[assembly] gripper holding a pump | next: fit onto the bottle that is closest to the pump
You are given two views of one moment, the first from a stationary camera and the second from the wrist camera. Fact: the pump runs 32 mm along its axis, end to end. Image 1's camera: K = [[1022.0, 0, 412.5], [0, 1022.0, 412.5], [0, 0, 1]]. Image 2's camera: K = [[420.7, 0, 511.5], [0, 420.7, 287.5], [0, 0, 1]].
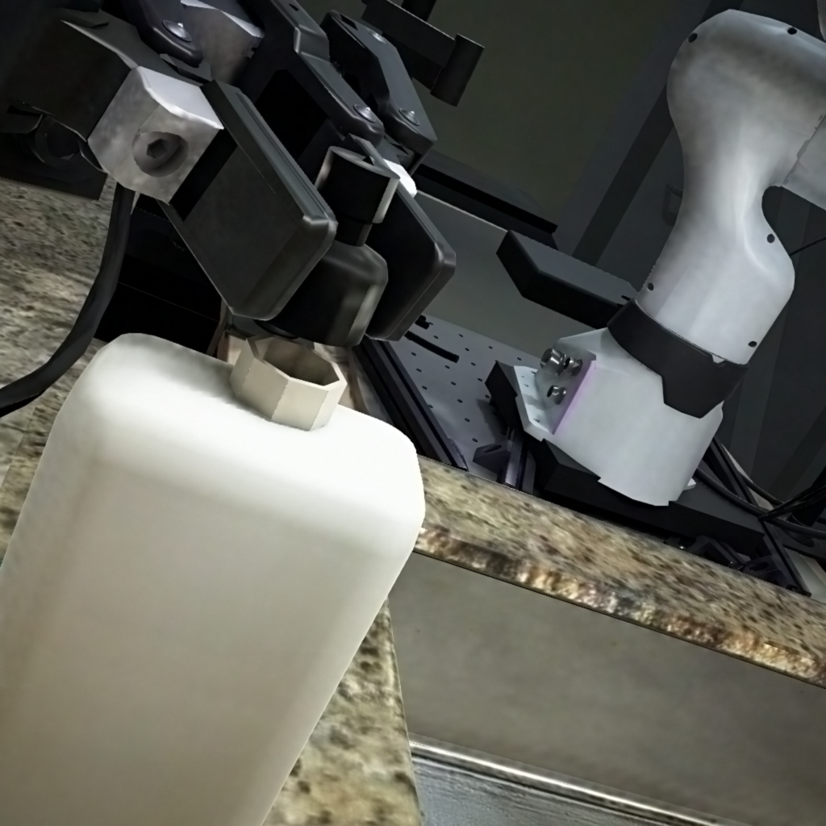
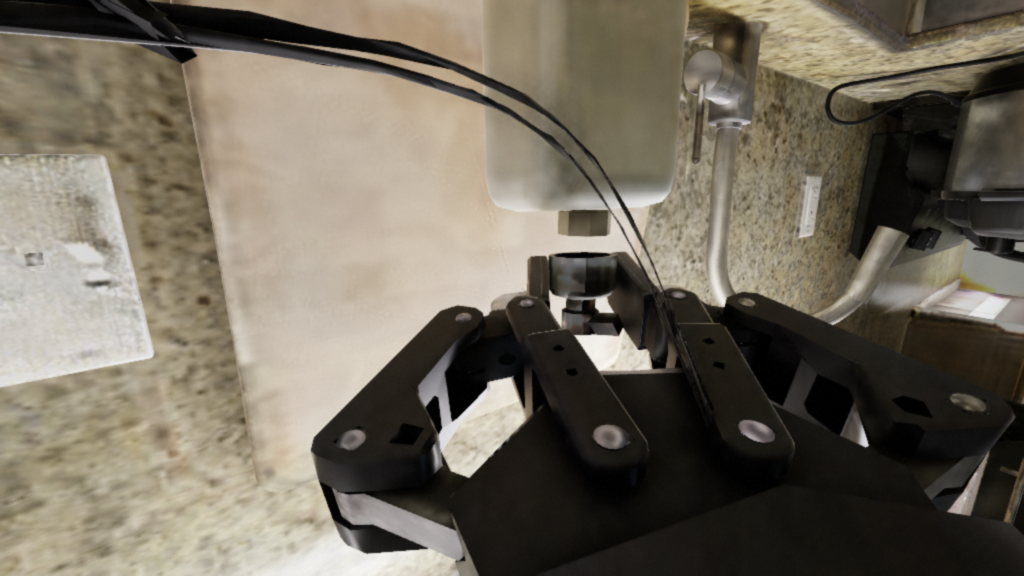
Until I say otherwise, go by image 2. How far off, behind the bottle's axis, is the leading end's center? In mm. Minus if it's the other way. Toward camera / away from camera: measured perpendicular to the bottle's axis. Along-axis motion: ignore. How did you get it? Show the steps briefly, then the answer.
Image 2: leading end at x=582, y=253, bottle at x=583, y=233
Image 1: leading end at x=300, y=319, bottle at x=297, y=360
Let g be the gap along the axis, d the offset away from image 2's camera, and s the offset to the right in image 2
s ≈ -0.4 mm
In image 2 it looks 7.4 mm out along the axis: 0.99 g - 0.1 d = 7.4
In image 1 it looks -2.6 mm across the axis (right is positive): 0.83 d + 0.56 s = -2.6
Solving: g = 7.2 mm, d = -2.9 mm
=> -2.9
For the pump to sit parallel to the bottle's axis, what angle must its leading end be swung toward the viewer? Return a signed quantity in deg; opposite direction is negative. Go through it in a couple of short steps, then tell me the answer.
Leading end at x=582, y=253
30 mm back along its center line: x=579, y=329
If it were straight, that would be at x=579, y=329
The difference has a component of 0.7 px toward the viewer
At about 0.82 px/mm, that's 0.7 / 0.82 = 0.9 mm
Its rear end leans asin(0.9 / 30) = 2° that way, so its leading end points away from the viewer
=> 2
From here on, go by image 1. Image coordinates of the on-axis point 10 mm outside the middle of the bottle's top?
x=319, y=313
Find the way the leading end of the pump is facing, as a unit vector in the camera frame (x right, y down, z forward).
[-0.41, 0.85, 0.35]
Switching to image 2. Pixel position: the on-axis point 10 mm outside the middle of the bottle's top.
x=583, y=259
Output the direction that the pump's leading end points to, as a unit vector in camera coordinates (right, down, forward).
[0.00, -0.98, -0.20]
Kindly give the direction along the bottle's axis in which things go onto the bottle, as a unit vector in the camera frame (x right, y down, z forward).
[0.00, -0.97, -0.23]
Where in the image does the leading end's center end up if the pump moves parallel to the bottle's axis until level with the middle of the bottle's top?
x=582, y=234
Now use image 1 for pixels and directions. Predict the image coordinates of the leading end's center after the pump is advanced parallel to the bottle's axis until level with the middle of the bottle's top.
x=285, y=352
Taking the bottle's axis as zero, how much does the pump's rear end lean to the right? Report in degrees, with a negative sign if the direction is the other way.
-1
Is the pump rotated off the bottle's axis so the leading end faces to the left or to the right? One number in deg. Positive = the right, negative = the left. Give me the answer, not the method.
1
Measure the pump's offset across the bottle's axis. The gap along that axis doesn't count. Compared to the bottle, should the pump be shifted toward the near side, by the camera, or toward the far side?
Toward the near side, 1.3 mm.
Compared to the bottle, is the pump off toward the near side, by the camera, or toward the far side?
Toward the far side, 1.3 mm.
